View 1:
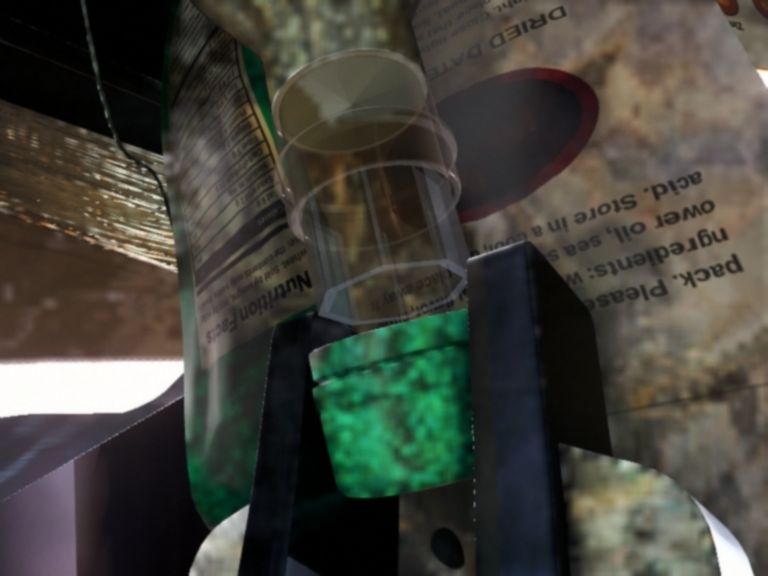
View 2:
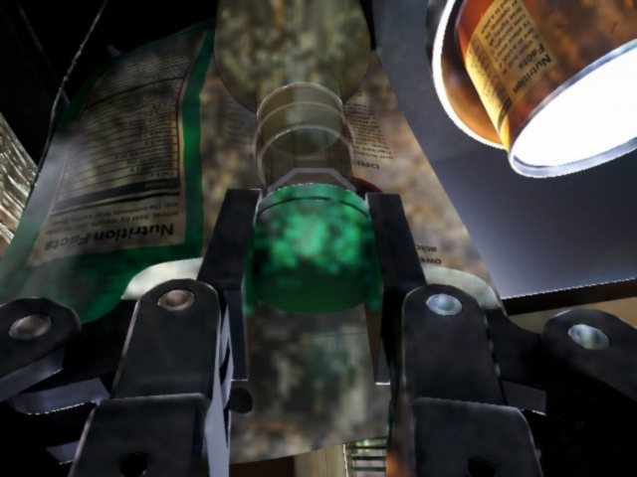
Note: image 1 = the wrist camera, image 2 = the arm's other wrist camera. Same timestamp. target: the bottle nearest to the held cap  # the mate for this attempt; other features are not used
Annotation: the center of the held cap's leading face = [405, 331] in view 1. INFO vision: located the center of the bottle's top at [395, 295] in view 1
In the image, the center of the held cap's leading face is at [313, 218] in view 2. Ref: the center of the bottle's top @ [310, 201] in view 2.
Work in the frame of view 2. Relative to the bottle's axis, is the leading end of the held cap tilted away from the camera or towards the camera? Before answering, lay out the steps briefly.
Leading end at [313, 218]
10 mm back along its center line: [312, 258]
If it were straight, that would be at [317, 253]
The difference has a component of 5.8 px away from the camera
At about 3.15 px/mm, that's 5.8 / 3.15 = 1.8 mm
Its tail end leans asin(1.8 / 10) = 10° that way, so its leading end points towards the camera
=> Towards
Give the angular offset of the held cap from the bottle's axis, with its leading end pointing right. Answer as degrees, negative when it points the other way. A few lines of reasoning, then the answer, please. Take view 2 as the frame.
Leading end at [313, 218]
10 mm back along its center line: [312, 258]
If it were straight, that would be at [317, 253]
The difference has a component of 5.6 px left
At about 4.9 px/mm, that's 5.6 / 4.9 = 1.1 mm
Its tail end leans asin(1.1 / 10) = 6° that way, so its leading end points right
=> 6
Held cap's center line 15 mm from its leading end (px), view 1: [435, 450]
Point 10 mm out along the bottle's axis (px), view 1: [413, 369]
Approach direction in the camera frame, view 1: [-0.21, -0.91, 0.36]
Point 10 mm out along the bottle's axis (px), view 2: [314, 234]
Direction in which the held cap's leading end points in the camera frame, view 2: [0.01, -0.85, 0.52]
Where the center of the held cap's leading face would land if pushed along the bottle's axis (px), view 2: [311, 201]
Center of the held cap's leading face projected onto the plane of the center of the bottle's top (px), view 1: [396, 295]
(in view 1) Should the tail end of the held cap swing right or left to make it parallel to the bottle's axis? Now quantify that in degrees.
Left, 1°
